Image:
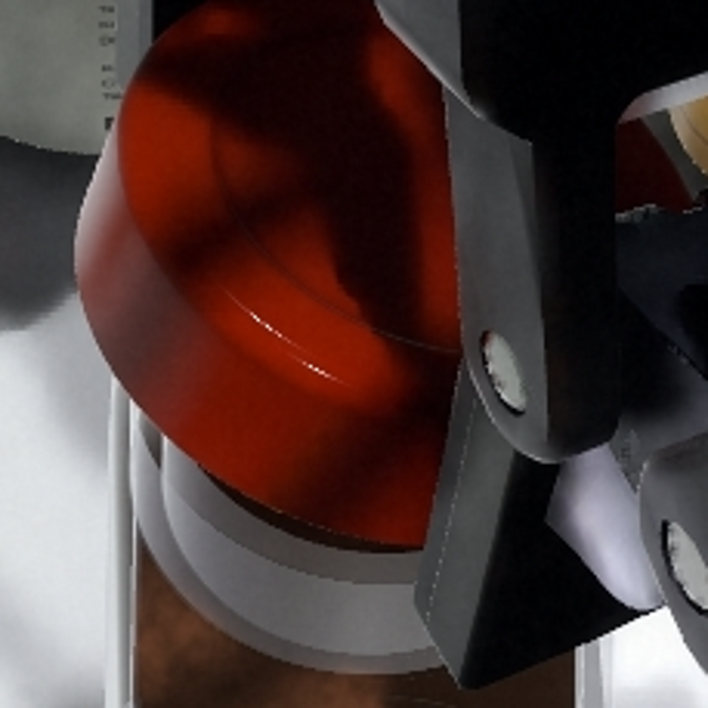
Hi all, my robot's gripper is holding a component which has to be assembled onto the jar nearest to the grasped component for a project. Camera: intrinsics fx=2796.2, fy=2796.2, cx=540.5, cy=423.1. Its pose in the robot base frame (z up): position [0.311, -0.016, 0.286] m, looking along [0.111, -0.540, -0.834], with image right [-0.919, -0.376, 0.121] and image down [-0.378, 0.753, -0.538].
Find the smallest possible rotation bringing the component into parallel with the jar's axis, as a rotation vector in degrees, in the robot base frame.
[-12, 10, 0]
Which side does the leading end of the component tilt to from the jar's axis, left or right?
left
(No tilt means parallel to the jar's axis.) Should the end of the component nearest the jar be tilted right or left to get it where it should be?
right
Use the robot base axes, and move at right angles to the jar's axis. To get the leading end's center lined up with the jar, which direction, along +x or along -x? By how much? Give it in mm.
0.6 mm -x
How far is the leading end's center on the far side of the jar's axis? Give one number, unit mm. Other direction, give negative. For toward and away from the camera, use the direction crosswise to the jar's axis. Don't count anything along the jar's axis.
-1.8
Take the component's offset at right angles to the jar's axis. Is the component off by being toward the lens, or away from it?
Toward the lens, 1.8 mm.
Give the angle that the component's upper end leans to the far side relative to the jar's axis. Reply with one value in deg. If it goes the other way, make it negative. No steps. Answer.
+9
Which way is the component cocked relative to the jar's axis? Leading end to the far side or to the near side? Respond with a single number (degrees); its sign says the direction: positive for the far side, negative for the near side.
-9
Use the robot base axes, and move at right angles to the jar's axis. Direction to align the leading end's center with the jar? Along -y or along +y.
-y
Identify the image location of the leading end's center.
(369, 307)
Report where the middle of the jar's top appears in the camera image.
(378, 369)
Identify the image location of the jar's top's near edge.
(351, 584)
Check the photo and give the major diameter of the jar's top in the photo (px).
493
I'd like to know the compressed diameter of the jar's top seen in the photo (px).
406
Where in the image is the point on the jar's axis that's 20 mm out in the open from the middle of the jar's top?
(398, 214)
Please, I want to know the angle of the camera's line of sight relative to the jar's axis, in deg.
34
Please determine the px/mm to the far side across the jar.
10.7
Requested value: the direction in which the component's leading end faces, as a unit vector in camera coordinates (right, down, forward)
[-0.35, 0.61, 0.71]
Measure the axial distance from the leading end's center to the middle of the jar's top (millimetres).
10.7
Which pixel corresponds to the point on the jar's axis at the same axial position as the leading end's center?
(388, 289)
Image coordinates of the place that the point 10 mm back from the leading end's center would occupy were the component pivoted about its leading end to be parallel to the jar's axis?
(379, 226)
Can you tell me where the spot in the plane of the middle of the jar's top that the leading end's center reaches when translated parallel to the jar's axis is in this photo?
(359, 386)
